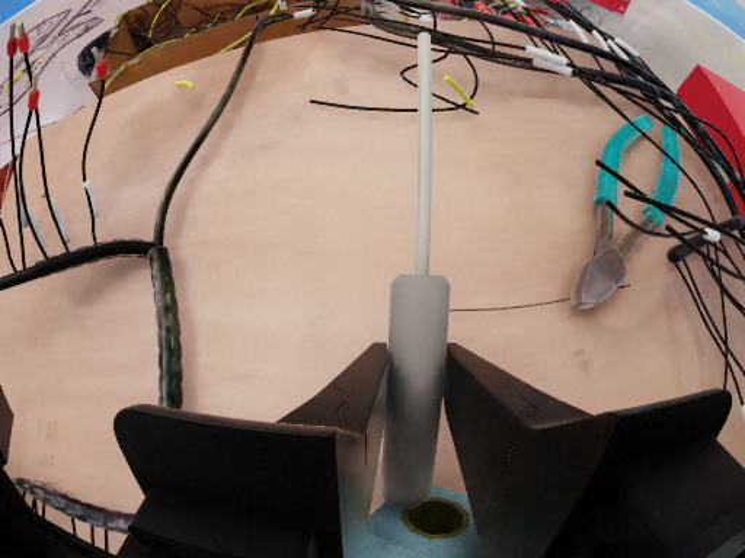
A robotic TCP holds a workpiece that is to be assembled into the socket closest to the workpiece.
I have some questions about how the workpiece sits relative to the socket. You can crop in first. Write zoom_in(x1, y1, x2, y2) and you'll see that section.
zoom_in(340, 300, 590, 550)
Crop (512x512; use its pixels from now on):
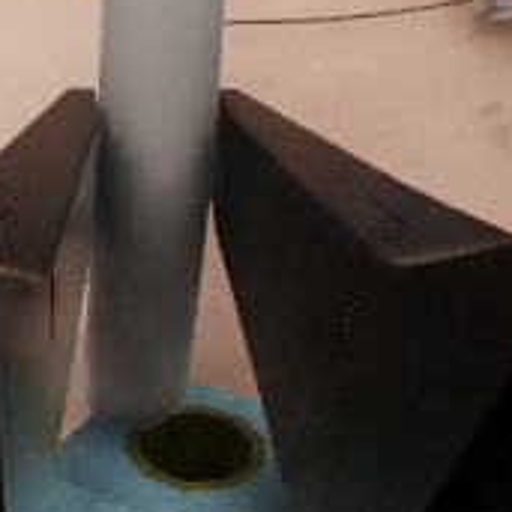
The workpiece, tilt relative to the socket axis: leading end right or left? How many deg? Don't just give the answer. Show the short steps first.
Leading end at (133, 406)
50 mm back along its center line: (157, 117)
If it were straight, that would be at (163, 117)
The difference has a component of 5.2 px left
At about 7.2 px/mm, that's 5.2 / 7.2 = 0.7 mm
Its rear end leans asin(0.7 / 50) = 1° that way, so its leading end points right
Final answer: right, 1°
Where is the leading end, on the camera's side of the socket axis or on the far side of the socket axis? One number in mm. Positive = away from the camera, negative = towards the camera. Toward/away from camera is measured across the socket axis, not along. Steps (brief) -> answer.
Leading end at (133, 406), socket at (195, 445)
Gap along the axis ≈ 0.4 mm
Pushed straight in, it lands at (133, 408)
Its miss has a component of 30.0 px away from the camera
Scale that way ≈ 3.76 px/mm
Offset = 30.0 / 3.76 = 8.0 mm
Final answer: 8.0
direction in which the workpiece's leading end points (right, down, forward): [-0.04, 1.00, 0.05]
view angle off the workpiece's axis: 52°
